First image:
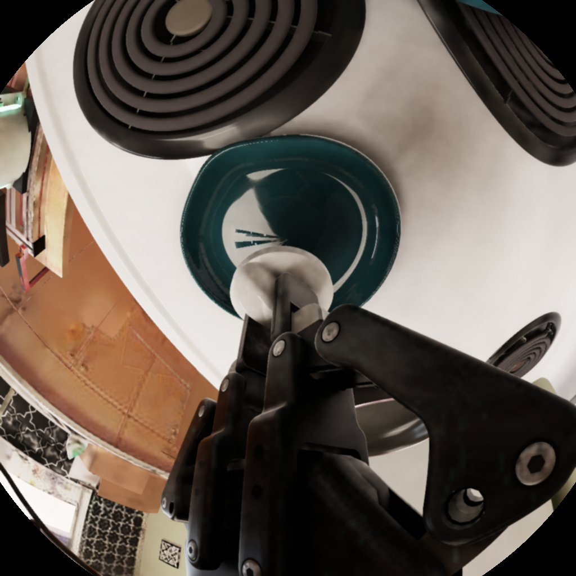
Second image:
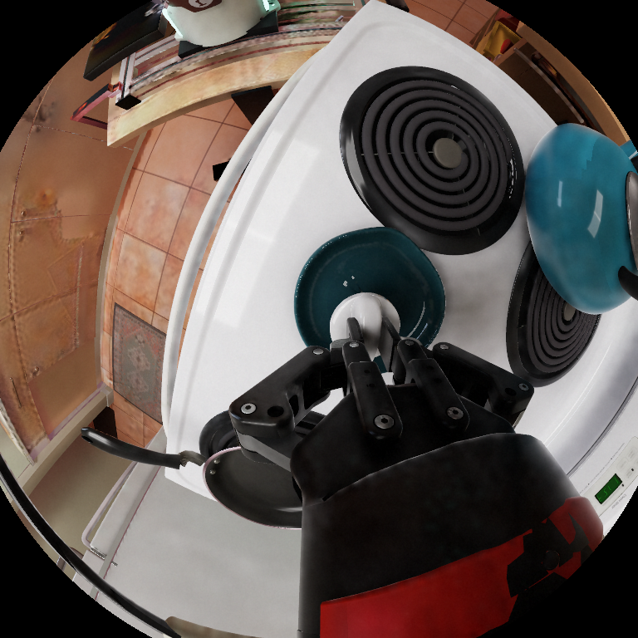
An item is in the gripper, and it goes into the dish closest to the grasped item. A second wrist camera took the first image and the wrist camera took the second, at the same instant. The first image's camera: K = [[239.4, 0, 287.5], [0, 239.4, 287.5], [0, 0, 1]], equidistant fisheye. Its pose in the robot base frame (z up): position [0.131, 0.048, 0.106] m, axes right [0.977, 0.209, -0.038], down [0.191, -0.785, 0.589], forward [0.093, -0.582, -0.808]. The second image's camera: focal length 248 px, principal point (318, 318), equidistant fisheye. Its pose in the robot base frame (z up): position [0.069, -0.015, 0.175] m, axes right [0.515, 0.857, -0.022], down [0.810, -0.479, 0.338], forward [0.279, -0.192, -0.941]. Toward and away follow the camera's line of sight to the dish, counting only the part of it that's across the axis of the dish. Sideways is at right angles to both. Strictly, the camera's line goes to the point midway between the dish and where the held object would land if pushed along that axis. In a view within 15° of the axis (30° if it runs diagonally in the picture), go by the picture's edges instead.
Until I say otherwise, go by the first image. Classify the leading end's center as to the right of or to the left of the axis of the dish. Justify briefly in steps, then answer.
Leading end at (281, 290), dish at (288, 250)
Gap along the axis ≈ 21.2 mm
Pushed straight in, it lands at (283, 268)
Its miss has a component of 3.2 px to the left
Scale that way ≈ 1.79 px/mm
Offset = 3.2 / 1.79 = 1.8 mm
Answer: left

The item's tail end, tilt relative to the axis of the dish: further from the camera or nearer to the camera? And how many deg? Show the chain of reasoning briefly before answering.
If it were straight, the item would be seen about 37° from end-on
It's seen about 38° from end-on
Its tail end leans 38 - 37 = 1° further from the camera, so its leading end points nearer to the camera
Answer: further, 1°

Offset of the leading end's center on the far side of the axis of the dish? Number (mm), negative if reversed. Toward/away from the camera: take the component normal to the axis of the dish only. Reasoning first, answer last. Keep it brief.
The first image: leading end at (281, 290), dish at (288, 250)
The second image: leading end at (364, 326), dish at (374, 309)
Let g be the gap along the axis, d the offset away from the first image's camera, and s the offset to the right in the first image
s ≈ -1.8 mm
In the first image it looks 20.6 mm out along the axis: 0.45 g + 0.89 d + 0.01 s = 20.6
In the second image it looks -12.4 mm across the axis (right is positive): -1.0 d + 0.07 s = -12.4
Solving: g = 21.5 mm, d = 12.3 mm
Answer: 12.3
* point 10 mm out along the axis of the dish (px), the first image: (288, 258)
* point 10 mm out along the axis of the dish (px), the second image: (376, 313)
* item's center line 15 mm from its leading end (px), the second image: (368, 335)
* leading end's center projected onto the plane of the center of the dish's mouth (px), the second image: (360, 316)

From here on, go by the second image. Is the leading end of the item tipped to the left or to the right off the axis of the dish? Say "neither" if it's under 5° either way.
neither
